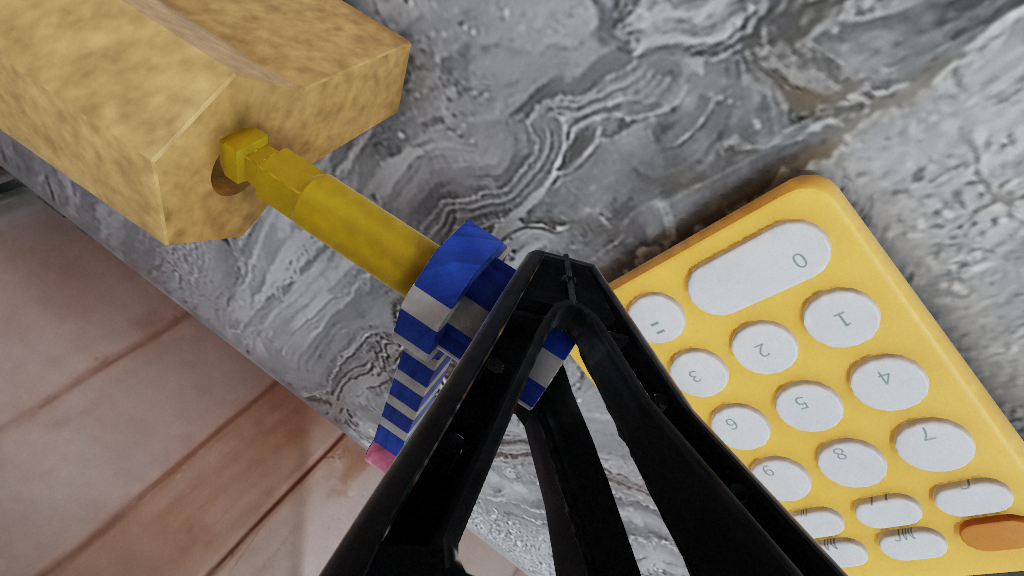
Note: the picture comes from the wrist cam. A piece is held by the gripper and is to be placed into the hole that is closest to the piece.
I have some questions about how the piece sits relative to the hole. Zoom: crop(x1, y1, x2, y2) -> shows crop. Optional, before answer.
crop(110, 0, 420, 310)
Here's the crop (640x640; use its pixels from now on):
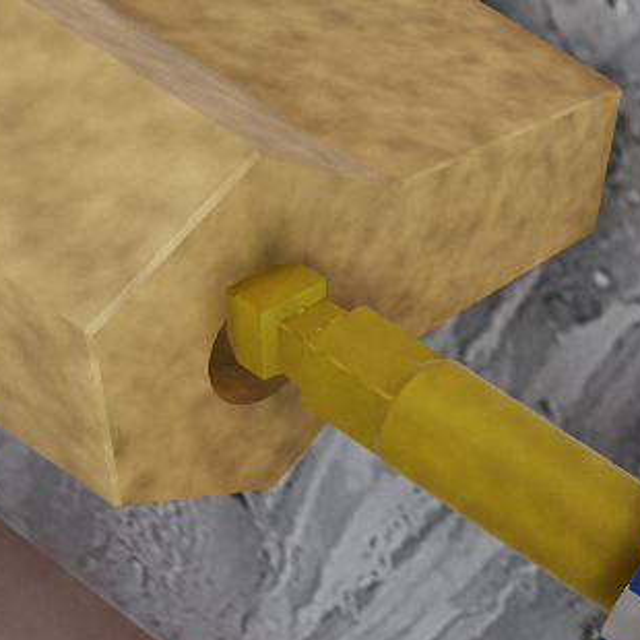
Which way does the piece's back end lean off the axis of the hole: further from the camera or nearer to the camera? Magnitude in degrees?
Further, 0.9°
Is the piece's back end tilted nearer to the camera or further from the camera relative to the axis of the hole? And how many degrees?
Further, 0.9°
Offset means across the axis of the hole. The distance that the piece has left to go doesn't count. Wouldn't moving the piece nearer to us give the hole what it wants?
No
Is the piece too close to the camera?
Yes.
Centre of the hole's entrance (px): (267, 342)
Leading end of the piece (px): (250, 300)
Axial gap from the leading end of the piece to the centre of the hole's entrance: 0.1 mm
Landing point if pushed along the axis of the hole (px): (249, 299)
